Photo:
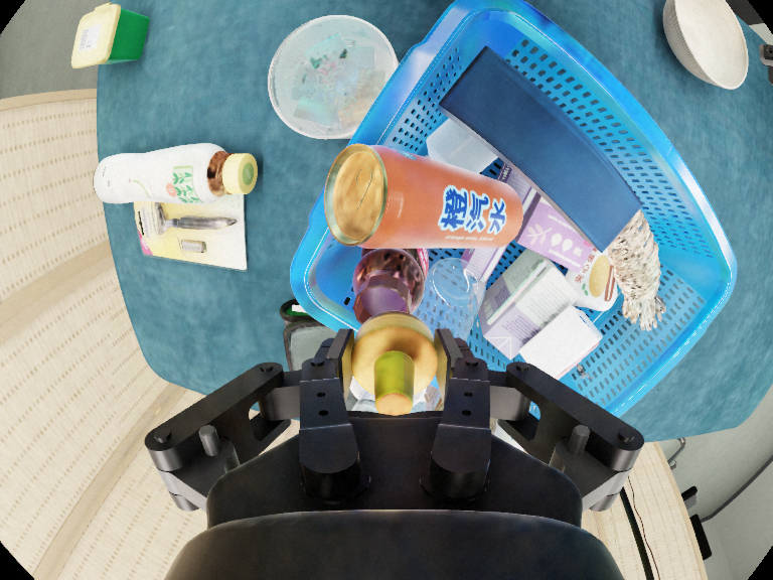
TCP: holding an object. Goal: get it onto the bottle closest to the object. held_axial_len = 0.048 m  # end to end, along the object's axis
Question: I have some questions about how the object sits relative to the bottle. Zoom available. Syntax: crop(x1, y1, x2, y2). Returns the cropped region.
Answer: crop(300, 230, 520, 450)
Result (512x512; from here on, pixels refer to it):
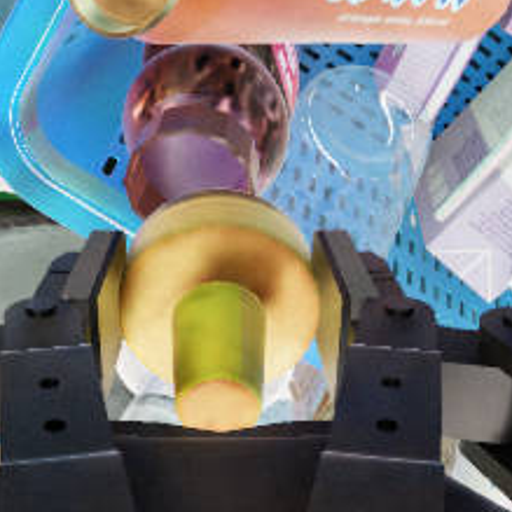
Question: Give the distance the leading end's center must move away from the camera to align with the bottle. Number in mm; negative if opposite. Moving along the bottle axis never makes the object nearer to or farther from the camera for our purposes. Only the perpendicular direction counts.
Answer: 3.0
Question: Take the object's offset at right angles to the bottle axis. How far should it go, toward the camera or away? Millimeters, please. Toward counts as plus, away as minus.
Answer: -3.0 mm
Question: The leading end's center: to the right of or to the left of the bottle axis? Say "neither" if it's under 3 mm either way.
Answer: Right
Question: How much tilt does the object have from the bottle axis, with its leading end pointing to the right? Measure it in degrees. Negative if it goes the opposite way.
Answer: -4
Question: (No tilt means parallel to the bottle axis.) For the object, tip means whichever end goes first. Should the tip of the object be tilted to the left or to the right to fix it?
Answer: The tip should be tilted to the right.
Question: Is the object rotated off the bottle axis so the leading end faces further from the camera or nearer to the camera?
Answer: Further
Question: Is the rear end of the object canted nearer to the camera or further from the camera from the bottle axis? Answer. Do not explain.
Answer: Nearer
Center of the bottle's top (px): (188, 187)
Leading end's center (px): (218, 270)
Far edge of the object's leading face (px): (201, 343)
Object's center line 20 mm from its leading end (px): (218, 320)
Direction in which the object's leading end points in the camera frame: [0.02, -0.34, 0.94]
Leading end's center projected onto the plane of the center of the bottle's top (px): (233, 188)
